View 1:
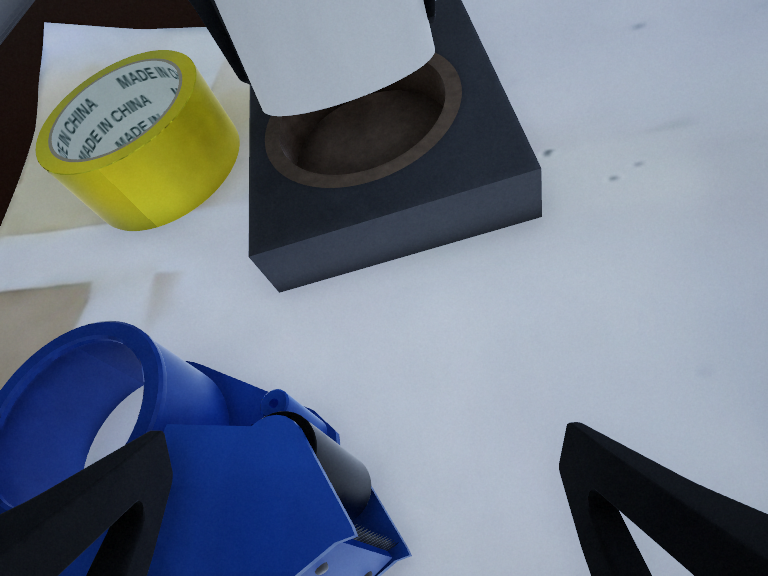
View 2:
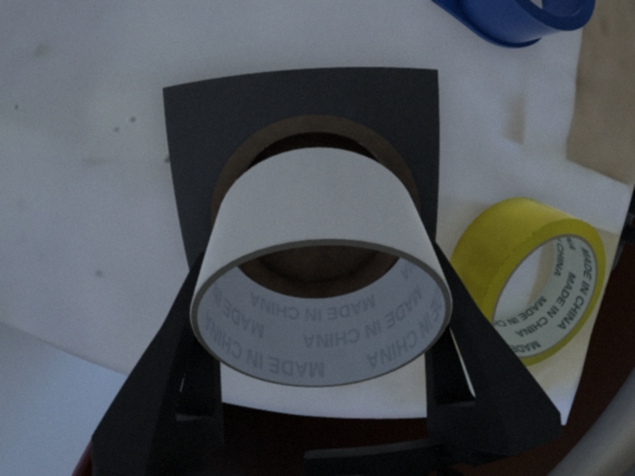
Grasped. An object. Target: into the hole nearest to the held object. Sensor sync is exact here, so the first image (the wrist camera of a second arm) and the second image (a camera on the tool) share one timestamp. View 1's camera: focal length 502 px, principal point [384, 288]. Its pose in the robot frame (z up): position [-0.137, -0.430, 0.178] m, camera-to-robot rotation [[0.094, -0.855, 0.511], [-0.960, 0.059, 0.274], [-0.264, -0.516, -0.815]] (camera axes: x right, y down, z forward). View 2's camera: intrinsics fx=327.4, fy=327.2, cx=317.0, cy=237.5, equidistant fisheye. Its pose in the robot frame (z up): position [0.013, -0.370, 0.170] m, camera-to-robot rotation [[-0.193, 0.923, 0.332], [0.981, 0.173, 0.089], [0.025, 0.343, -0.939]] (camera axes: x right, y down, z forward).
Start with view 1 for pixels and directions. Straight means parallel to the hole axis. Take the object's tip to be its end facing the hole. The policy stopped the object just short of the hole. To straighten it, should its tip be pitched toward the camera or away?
Its tip should be pitched away from the camera.

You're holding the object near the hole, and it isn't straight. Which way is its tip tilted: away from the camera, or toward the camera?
toward
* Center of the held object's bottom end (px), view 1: [347, 78]
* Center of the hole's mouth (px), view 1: [359, 109]
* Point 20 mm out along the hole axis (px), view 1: [345, 73]
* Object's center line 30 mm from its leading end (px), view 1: [323, 4]
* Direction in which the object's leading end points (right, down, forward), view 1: [0.29, 0.78, 0.56]
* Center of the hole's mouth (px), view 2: [316, 224]
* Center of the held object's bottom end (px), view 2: [317, 239]
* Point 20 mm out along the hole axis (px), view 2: [317, 240]
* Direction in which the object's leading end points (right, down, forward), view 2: [-0.04, -0.66, 0.75]
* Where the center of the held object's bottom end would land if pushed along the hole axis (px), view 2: [316, 226]
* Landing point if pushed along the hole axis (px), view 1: [358, 109]
